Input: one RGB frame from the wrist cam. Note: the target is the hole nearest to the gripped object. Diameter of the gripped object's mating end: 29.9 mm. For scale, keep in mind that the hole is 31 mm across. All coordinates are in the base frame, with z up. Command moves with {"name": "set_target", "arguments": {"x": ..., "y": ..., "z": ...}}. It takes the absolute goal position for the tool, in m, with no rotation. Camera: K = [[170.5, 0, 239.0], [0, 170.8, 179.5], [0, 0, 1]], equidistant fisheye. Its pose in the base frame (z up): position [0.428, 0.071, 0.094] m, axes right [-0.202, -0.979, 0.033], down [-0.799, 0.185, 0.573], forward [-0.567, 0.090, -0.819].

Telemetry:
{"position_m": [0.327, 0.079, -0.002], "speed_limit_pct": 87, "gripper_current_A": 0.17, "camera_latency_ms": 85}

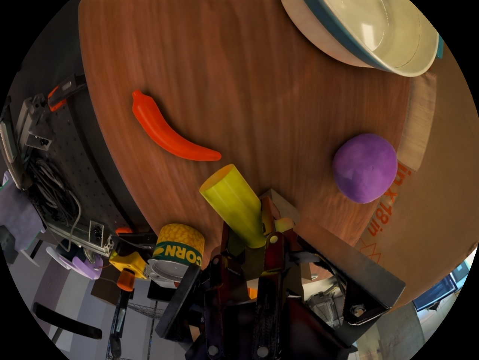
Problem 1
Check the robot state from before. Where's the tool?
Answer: [0.327, 0.079, -0.002]

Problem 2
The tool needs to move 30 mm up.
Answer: {"name": "set_target", "arguments": {"x": 0.327, "y": 0.079, "z": 0.028}}
